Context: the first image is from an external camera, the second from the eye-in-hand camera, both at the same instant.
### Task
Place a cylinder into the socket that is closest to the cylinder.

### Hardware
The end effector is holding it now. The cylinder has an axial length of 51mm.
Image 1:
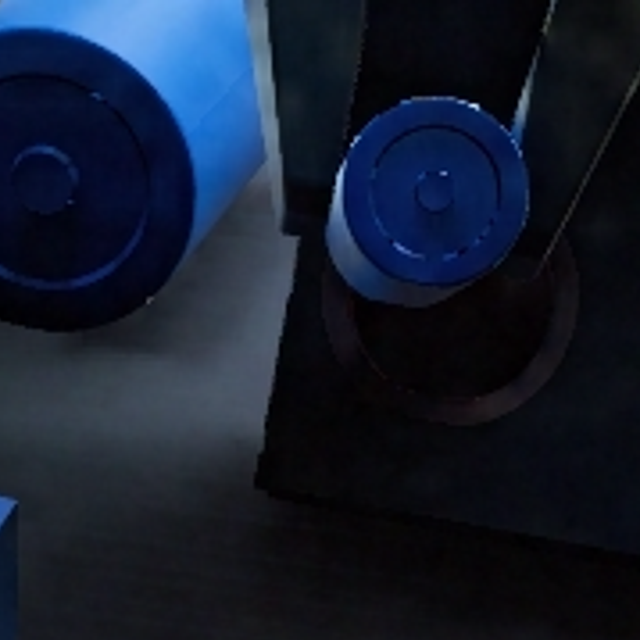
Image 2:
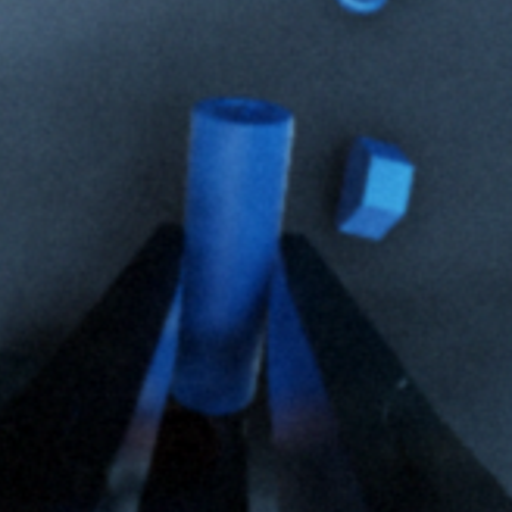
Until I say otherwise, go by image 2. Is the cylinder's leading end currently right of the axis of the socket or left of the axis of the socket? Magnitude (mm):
5.0 mm right
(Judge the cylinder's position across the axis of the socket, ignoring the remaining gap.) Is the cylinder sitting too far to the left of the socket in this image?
No
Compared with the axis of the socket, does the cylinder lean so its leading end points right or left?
Right
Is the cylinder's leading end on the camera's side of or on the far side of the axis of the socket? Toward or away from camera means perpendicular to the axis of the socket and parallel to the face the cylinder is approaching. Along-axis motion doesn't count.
Camera's side
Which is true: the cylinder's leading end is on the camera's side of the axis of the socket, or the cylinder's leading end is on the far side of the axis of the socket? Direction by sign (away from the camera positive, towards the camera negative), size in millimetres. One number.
-4.8
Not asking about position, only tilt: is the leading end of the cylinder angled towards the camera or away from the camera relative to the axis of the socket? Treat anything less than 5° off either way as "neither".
neither
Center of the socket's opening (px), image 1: (450, 296)
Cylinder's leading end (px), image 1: (406, 224)
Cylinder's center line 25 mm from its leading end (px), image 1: (420, 210)
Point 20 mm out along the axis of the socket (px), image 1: (445, 291)
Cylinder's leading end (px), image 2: (211, 392)
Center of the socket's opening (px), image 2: (172, 440)
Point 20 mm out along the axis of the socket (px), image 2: (189, 358)
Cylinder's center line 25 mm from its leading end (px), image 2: (226, 267)
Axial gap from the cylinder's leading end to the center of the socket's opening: 17.2 mm
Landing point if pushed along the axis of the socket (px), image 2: (194, 461)
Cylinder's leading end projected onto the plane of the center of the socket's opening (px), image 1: (412, 231)
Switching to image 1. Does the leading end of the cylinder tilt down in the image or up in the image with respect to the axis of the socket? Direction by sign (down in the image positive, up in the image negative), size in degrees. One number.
+1
